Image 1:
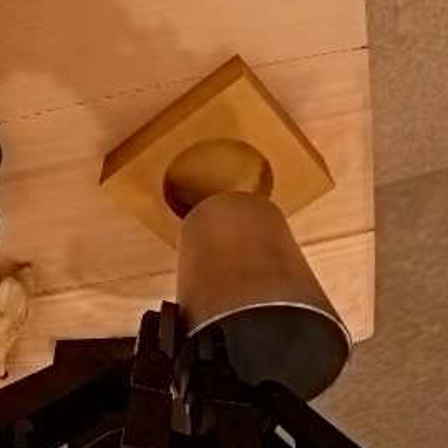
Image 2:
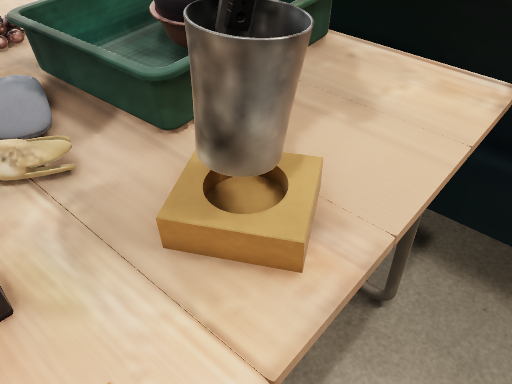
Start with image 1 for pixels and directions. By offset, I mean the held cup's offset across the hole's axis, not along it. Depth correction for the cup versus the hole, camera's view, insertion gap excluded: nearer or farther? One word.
nearer

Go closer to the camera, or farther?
Closer.

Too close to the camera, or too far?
Too far.

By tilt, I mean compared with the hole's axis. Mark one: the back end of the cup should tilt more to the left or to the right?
left

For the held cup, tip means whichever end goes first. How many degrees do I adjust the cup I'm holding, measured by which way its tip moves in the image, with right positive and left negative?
2.0°

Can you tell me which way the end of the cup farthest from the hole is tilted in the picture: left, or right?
Right

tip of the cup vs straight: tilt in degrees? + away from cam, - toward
+6.2°

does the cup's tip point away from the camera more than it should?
yes

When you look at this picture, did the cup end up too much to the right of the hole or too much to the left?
right
